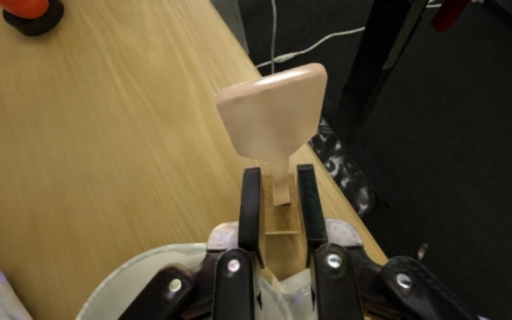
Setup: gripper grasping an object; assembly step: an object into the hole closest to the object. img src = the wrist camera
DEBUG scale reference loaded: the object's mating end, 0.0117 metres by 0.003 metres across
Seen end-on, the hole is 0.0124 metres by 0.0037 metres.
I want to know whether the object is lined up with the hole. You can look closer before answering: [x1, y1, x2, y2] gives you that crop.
[220, 160, 320, 260]
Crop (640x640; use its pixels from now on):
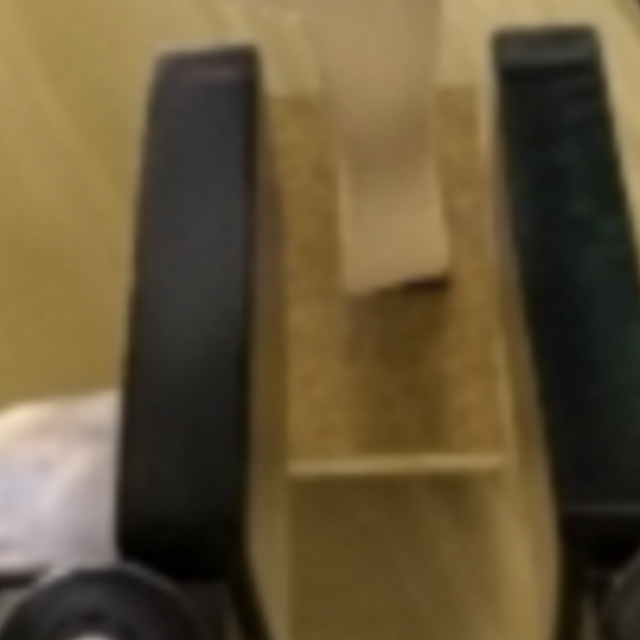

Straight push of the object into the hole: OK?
No. Turn the object 13 deg clockwise, as seen from its rear end. Then slide it straight in.

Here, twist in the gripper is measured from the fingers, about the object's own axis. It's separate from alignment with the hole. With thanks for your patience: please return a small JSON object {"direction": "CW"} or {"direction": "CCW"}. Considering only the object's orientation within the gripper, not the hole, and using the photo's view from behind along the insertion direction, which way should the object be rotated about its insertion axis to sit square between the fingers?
{"direction": "CW"}

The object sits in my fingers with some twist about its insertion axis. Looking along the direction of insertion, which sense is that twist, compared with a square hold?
Counterclockwise
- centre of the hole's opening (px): (397, 274)
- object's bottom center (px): (397, 271)
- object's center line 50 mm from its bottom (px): (388, 180)
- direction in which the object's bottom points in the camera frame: [0.11, 0.30, 0.95]

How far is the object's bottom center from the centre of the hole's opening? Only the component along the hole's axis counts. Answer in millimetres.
Hard to tell from nearly end-on: about 0 to 9 mm. A side view would help.
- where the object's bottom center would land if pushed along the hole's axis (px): (397, 275)
